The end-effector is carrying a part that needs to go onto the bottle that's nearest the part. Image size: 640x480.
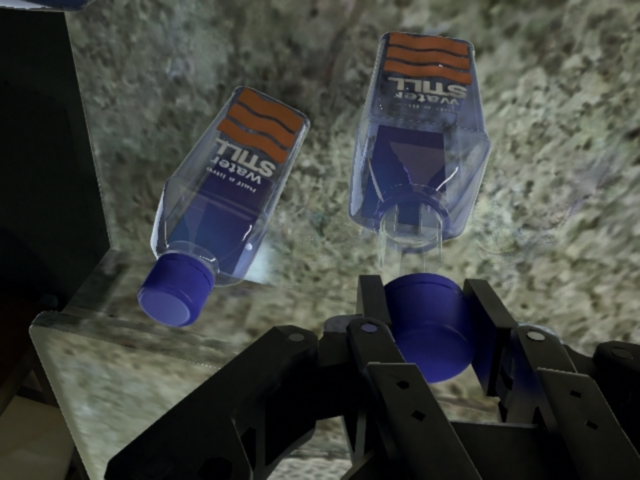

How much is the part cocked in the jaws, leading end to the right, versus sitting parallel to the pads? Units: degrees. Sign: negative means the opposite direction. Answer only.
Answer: 0
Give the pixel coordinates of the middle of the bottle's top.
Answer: [409, 258]
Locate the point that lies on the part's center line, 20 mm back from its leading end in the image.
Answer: [425, 352]
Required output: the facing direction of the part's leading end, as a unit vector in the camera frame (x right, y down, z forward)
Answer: [0.05, -0.63, 0.77]
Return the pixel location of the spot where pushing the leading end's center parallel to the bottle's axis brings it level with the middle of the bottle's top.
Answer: [420, 258]
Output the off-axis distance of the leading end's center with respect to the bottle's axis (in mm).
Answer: 4.1 mm
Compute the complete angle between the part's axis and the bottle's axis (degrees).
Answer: 8 degrees
